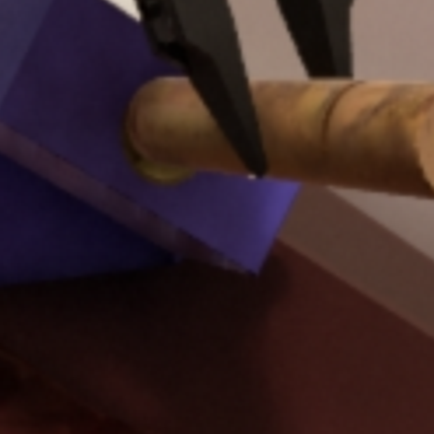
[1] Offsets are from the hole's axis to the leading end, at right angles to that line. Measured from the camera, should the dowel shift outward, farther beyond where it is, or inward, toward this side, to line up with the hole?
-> Outward
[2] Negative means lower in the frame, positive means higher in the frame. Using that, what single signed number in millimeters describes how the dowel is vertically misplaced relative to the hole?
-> +3.4 mm
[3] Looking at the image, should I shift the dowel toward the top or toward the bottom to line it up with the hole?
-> Shift it toward the bottom of the image.
